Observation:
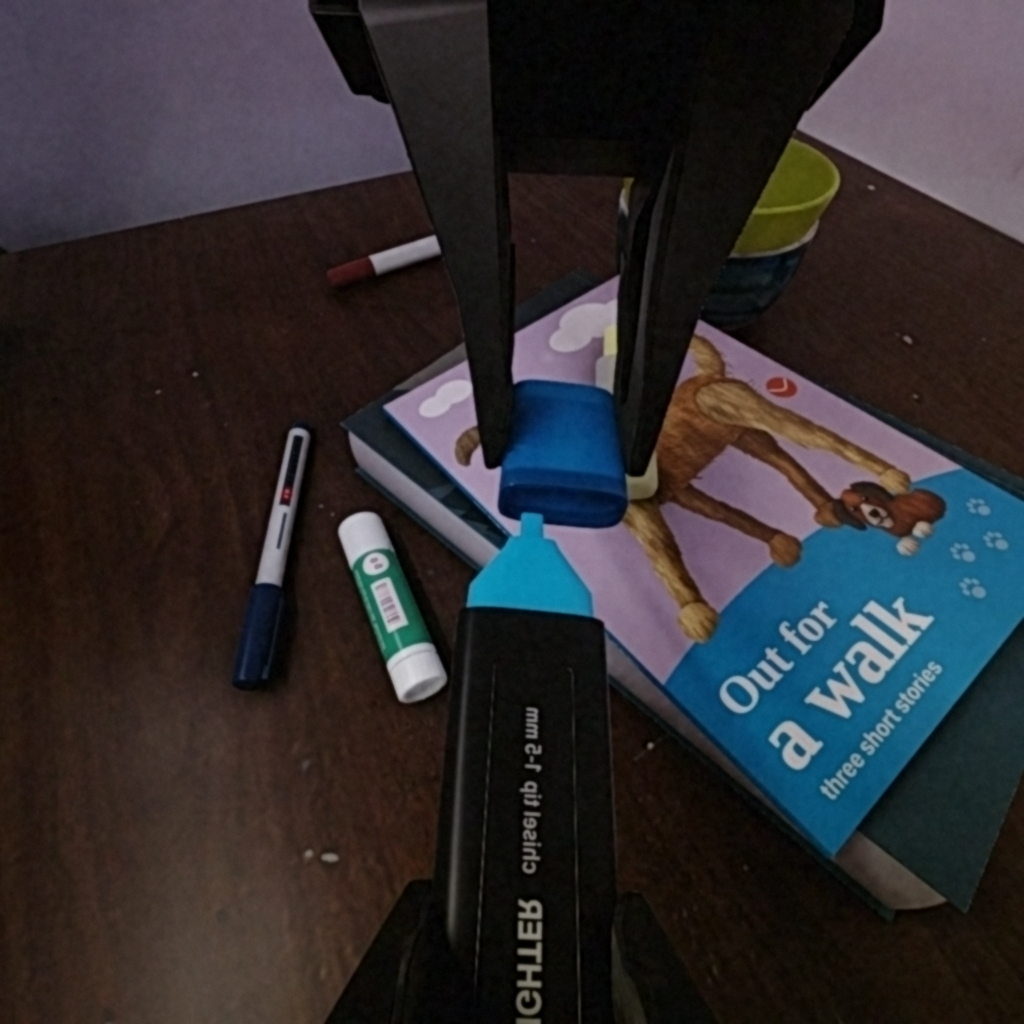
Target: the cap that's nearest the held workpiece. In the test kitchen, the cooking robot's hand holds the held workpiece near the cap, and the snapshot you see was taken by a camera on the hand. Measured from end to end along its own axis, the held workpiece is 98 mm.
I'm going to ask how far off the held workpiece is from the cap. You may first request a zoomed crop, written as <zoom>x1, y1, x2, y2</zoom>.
<zoom>410, 420, 690, 700</zoom>
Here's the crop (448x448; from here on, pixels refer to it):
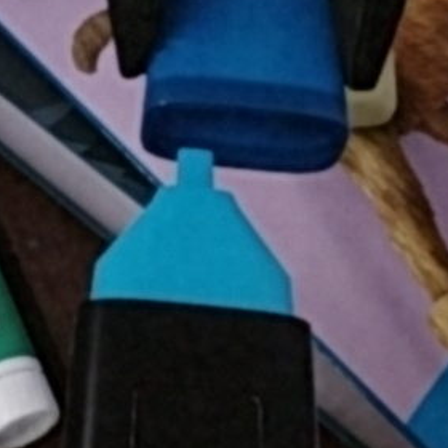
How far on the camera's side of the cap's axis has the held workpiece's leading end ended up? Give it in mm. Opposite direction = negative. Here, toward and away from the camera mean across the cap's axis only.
-2
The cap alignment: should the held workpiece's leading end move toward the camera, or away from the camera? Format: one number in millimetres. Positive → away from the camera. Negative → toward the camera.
-2
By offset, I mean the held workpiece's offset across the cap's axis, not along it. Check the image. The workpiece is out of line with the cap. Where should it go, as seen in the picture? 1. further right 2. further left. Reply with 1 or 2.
1
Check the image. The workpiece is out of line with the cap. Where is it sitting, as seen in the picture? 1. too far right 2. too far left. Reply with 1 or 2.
2
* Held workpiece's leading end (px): [195, 149]
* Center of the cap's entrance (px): [243, 139]
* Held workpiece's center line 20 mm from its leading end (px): [192, 286]
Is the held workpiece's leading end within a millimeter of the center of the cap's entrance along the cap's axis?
Yes
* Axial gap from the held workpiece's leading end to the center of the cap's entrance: 0 mm
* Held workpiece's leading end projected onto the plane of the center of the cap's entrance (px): [195, 147]
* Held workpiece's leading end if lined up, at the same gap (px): [243, 141]
